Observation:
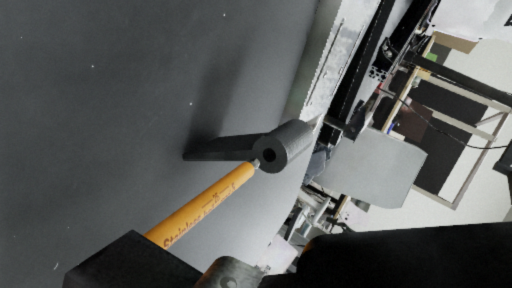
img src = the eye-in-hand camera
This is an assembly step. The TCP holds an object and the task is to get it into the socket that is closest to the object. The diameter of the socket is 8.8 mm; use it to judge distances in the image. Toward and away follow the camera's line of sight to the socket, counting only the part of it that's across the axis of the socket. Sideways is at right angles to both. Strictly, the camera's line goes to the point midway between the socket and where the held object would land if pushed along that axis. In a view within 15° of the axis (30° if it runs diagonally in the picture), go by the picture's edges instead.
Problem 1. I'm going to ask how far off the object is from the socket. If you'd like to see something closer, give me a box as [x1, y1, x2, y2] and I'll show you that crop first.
[200, 110, 300, 210]
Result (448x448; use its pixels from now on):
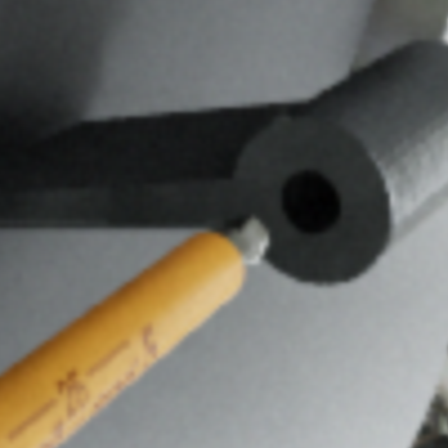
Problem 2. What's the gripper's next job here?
Swing the object's rear end 7° away from the camera, pivoting on its leading end. Move the object 1.0 mm down in the image and 8.4 mm away from the camera. Then guide it straight in.
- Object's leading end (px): (250, 234)
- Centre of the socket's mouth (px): (310, 202)
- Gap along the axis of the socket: 28.3 mm
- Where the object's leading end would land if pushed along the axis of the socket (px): (351, 164)
